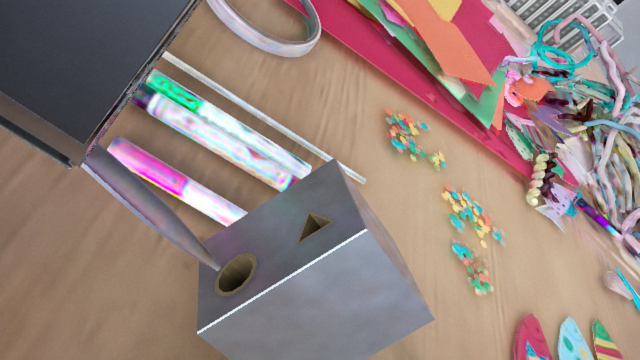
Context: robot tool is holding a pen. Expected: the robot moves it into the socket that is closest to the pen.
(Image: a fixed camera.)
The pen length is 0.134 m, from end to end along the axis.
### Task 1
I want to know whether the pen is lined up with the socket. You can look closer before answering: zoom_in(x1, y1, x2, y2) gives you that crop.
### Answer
zoom_in(130, 180, 290, 340)
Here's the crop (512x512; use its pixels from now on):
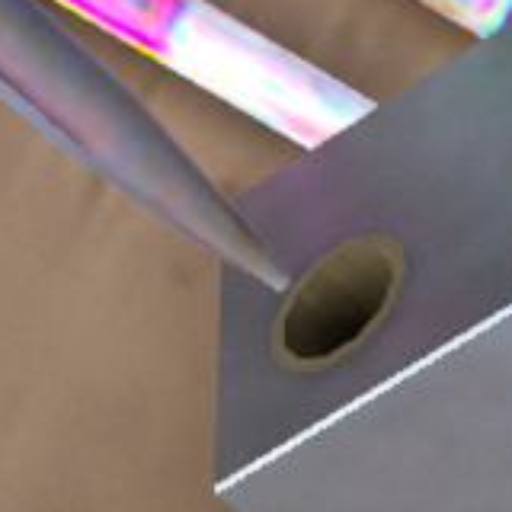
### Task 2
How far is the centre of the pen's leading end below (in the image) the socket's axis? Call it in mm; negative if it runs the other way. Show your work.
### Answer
Leading end at (282, 283), socket at (337, 300)
Gap along the axis ≈ 6.3 mm
Pushed straight in, it lands at (327, 325)
Its miss has a component of 24.7 px down in the image
Scale that way ≈ 12.0 px/mm
Offset = 24.7 / 12.0 = 2.1 mm
So: +2.1
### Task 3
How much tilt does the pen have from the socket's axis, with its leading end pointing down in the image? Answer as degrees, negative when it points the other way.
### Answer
-1
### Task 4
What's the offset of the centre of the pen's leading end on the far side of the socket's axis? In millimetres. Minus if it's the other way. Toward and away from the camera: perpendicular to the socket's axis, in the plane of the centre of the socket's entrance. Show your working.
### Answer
Leading end at (282, 283), socket at (337, 300)
Gap along the axis ≈ 6.3 mm
Pushed straight in, it lands at (327, 325)
Its miss has a component of 9.8 px closer to the camera
Scale that way ≈ 6.38 px/mm
Offset = 9.8 / 6.38 = 1.5 mm
So: -1.5
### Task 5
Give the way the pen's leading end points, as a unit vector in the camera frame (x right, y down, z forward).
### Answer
[0.53, 0.67, 0.52]
